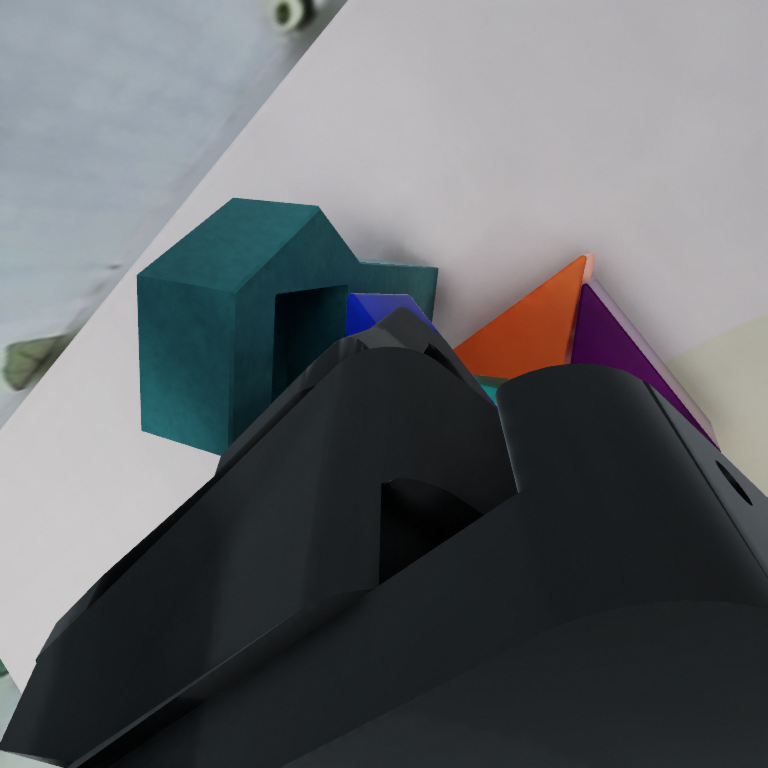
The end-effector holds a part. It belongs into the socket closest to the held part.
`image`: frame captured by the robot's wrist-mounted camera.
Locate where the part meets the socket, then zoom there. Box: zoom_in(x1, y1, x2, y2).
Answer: zoom_in(180, 190, 530, 540)
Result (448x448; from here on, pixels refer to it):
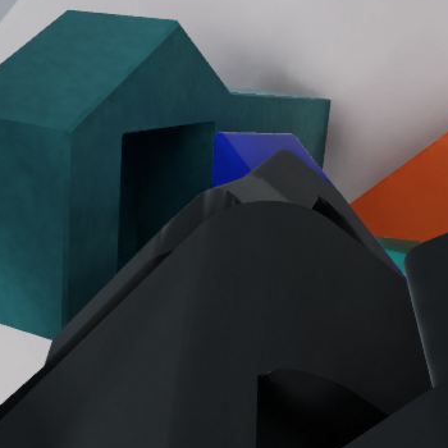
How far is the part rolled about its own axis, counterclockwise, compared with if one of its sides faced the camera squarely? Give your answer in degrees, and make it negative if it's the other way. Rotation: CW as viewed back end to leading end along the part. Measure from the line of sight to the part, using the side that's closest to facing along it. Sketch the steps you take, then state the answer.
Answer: Across its leading end, its midline runs from [246, 281] to [253, 132]
Square to the camera, that would run from [241, 282] to [258, 133]
So it's rolled about 8° counterclockwise
Answer: 8
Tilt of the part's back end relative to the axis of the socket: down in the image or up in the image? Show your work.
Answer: Leading end at [250, 208]
20 mm back along its center line: [352, 220]
If it were straight, that would be at [354, 229]
The difference has a component of 8.4 px up in the image
At about 5.85 px/mm, that's 8.4 / 5.85 = 1.4 mm
Its back end leans asin(1.4 / 20) = 4° that way, so its leading end points down in the image
Answer: Up
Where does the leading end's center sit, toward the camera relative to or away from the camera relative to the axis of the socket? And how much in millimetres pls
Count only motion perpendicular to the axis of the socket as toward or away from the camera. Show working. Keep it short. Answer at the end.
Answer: Leading end at [250, 208], socket at [168, 208]
Gap along the axis ≈ 10.4 mm
Pushed straight in, it lands at [200, 198]
Its miss has a component of 29.0 px away from the camera
Scale that way ≈ 2.68 px/mm
Offset = 29.0 / 2.68 = 10.8 mm
Answer: Away, 10.8 mm
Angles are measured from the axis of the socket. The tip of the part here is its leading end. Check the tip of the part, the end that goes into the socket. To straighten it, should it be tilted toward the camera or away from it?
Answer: Toward the camera
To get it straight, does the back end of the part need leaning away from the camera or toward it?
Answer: Away from the camera
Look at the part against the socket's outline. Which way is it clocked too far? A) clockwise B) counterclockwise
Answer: A
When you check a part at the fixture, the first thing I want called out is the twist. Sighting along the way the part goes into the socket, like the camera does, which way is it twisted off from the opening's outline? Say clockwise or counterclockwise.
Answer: clockwise
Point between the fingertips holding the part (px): [264, 214]
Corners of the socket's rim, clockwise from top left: [122, 133], [215, 120], [204, 266], [115, 310]
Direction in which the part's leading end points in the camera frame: [-0.88, -0.13, 0.45]
